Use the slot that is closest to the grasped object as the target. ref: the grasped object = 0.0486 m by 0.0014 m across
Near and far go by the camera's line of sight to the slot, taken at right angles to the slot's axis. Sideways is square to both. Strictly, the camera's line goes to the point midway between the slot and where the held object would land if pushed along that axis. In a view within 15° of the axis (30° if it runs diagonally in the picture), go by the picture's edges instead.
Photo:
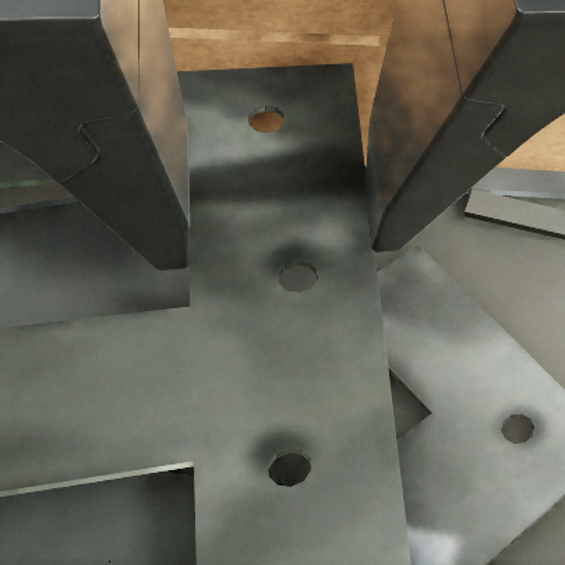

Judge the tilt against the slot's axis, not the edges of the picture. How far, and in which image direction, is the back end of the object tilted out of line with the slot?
6° to the right

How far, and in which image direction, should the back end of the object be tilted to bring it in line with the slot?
6° to the left

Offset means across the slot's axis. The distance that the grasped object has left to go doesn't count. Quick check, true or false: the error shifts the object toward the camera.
False

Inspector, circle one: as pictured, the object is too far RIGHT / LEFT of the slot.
Left

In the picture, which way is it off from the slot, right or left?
left
